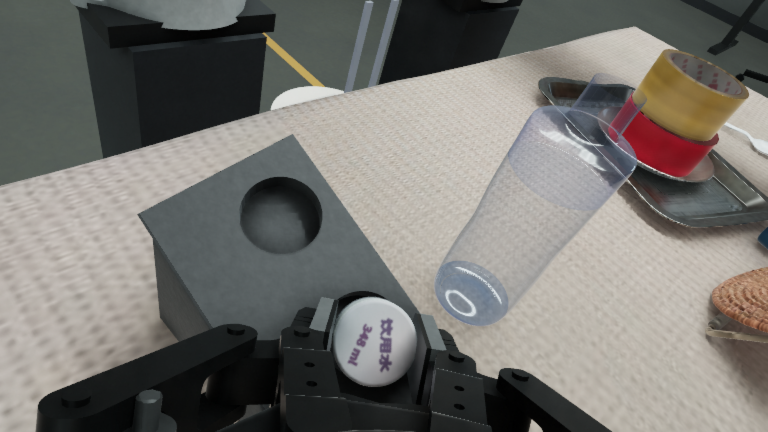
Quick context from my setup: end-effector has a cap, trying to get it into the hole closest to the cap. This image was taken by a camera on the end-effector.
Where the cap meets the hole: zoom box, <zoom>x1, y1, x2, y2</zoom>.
<zoom>280, 262, 450, 432</zoom>
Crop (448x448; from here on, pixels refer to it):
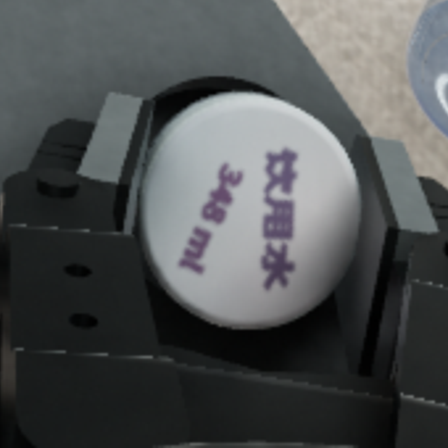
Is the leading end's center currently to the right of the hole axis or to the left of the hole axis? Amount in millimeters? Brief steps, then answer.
Leading end at (241, 198), hole at (220, 188)
Gap along the axis ≈ 7.0 mm
Pushed straight in, it lands at (231, 202)
Its miss has a component of 11.5 px right
Scale that way ≈ 6.38 px/mm
Offset = 11.5 / 6.38 = 1.8 mm
So: 1.8 mm right
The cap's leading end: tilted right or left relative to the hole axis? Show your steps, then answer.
Leading end at (241, 198)
10 mm back along its center line: (244, 203)
If it were straight, that would be at (256, 192)
The difference has a component of 11.1 px left
At about 6.92 px/mm, that's 11.1 / 6.92 = 1.6 mm
Its back end leans asin(1.6 / 10) = 9° that way, so its leading end points right
So: Right
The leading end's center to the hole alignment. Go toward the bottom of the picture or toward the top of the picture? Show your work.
Leading end at (241, 198), hole at (220, 188)
Gap along the axis ≈ 7.0 mm
Pushed straight in, it lands at (231, 202)
Its miss has a component of 13.7 px toward the bottom of the picture
Scale that way ≈ 6.68 px/mm
Offset = 13.7 / 6.68 = 2.1 mm
So: Up
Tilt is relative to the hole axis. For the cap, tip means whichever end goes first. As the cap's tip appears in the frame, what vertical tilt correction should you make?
Tip tilted down
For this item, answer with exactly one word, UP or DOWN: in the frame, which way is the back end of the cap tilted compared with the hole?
DOWN
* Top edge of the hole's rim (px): (221, 76)
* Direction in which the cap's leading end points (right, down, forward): [-0.07, 0.18, 0.98]
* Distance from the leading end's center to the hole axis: 2.7 mm
